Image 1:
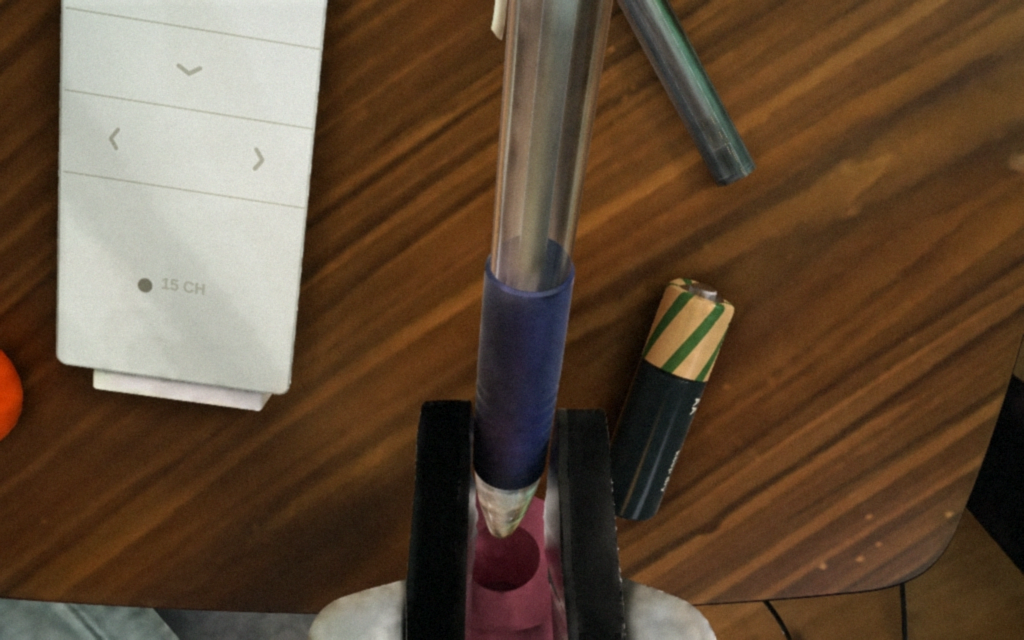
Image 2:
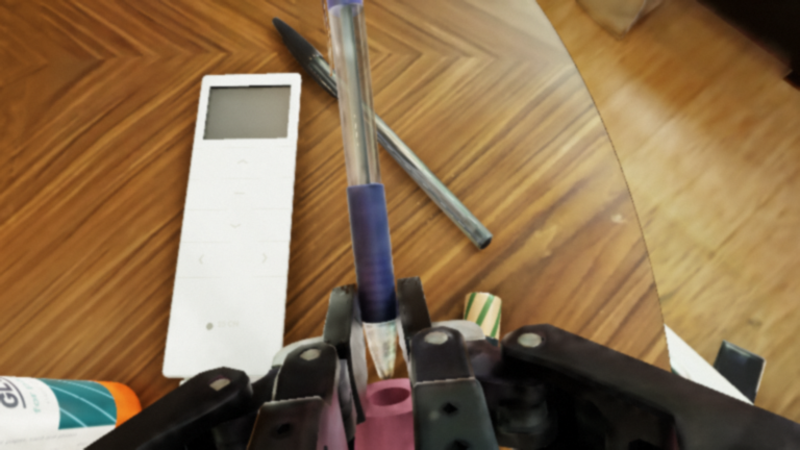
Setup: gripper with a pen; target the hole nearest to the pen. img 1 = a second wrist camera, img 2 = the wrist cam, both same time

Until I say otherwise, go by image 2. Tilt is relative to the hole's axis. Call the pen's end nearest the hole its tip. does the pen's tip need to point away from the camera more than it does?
no
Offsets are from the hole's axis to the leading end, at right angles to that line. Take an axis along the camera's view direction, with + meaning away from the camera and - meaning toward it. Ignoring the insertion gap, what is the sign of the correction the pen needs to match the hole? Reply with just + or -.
-
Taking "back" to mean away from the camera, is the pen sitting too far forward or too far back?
too far back
